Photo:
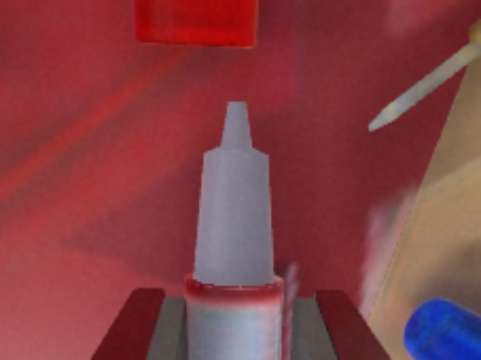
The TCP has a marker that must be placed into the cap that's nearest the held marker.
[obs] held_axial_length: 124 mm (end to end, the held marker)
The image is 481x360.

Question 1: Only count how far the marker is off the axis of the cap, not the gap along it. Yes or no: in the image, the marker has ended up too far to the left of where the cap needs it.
No

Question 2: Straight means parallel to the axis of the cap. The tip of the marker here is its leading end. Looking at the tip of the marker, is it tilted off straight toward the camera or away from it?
Away

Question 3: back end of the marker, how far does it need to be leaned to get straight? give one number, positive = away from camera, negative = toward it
+9.4°
